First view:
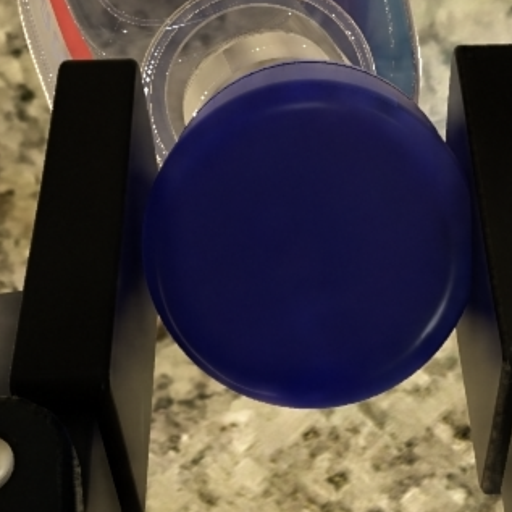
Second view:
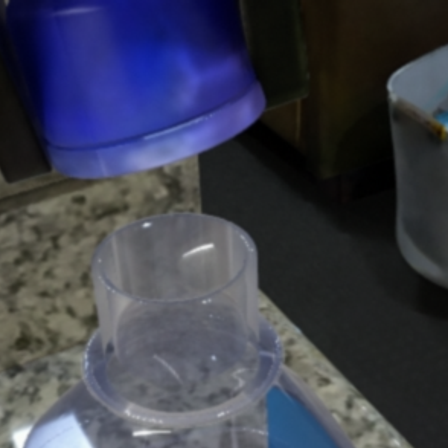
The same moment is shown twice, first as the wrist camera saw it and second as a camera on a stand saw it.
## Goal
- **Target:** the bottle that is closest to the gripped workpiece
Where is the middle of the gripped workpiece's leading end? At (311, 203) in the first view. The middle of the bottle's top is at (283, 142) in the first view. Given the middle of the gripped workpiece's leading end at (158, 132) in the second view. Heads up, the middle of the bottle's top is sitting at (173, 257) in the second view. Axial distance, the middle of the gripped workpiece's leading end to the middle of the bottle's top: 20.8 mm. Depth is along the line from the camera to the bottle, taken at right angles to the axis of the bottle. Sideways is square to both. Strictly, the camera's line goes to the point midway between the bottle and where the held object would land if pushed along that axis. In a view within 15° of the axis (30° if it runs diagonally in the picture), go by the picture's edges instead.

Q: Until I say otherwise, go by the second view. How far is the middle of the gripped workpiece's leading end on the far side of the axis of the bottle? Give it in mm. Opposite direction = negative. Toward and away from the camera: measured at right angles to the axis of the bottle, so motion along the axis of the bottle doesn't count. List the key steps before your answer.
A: The second view: leading end at (158, 132), bottle at (173, 257)
The first view: leading end at (311, 203), bottle at (283, 142)
Let g be the gap along the axis, d the offset away from the second view's camera, and s the offset to the right in the second view
s ≈ -0.6 mm
In the second view it looks 17.4 mm out along the axis: 0.83 g + 0.56 d = 17.4
In the first view it looks 7.0 mm out along the axis: 0.36 g - 0.82 d + 0.45 s = 7.0
Solving: g = 20.8 mm, d = 0.3 mm
So: 0.3

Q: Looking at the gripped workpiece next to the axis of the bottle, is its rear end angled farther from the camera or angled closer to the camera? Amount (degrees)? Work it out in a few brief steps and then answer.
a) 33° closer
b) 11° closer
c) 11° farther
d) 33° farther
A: If it were straight, the gripped workpiece would be seen about 63° from end-on
It's seen about 74° from end-on
Its rear end leans 74 - 63 = 11° farther from the camera, so its leading end points closer to the camera
So: c

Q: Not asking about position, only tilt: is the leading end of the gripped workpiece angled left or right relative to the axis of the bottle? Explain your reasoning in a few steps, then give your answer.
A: Leading end at (158, 132)
10 mm back along its center line: (138, 62)
If it were straight, that would be at (152, 64)
The difference has a component of 14.3 px left
At about 7.48 px/mm, that's 14.3 / 7.48 = 1.9 mm
Its rear end leans asin(1.9 / 10) = 11° that way, so its leading end points right
So: Right
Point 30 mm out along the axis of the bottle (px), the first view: (334, 240)
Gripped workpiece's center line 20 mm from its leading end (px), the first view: (312, 246)
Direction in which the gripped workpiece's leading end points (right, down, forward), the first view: [-0.06, -0.17, 0.98]
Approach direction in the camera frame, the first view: [-0.24, -0.35, 0.90]
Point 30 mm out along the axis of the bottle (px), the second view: (157, 70)
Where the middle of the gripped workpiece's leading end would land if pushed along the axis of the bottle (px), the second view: (169, 256)
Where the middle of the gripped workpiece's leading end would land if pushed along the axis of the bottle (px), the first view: (278, 140)

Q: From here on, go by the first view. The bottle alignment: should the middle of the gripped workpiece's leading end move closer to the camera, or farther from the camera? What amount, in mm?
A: Farther, 0.5 mm
